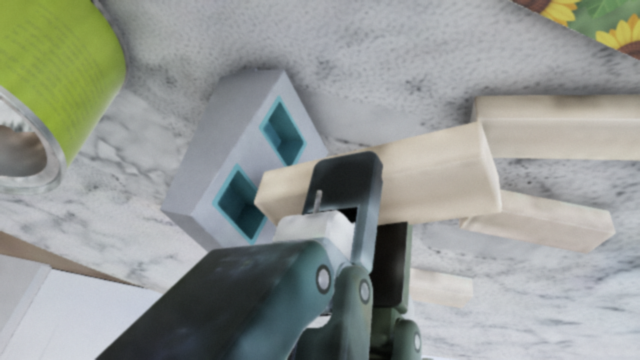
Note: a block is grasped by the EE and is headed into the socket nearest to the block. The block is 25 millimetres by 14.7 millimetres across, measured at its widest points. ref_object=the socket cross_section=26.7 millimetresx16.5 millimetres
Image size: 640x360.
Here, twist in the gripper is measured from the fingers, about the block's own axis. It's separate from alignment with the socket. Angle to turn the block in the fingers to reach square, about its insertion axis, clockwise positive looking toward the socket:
-2°
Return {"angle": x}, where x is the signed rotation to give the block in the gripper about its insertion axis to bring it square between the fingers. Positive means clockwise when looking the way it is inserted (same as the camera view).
{"angle": -2}
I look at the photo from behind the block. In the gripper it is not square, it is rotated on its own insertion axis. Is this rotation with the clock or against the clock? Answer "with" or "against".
with
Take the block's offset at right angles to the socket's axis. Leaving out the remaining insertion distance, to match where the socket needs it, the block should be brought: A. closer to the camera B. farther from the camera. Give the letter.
B
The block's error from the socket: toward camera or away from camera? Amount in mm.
Toward camera, 4 mm.
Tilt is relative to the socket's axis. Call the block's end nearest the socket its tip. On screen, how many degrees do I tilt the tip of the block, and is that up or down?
16°, up
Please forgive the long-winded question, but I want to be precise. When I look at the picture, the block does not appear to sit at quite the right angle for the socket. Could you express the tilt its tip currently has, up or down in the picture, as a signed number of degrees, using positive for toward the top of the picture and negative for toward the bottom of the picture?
-16°
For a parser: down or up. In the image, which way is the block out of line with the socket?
up
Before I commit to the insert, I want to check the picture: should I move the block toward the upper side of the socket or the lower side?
Move it toward the lower side in the picture.
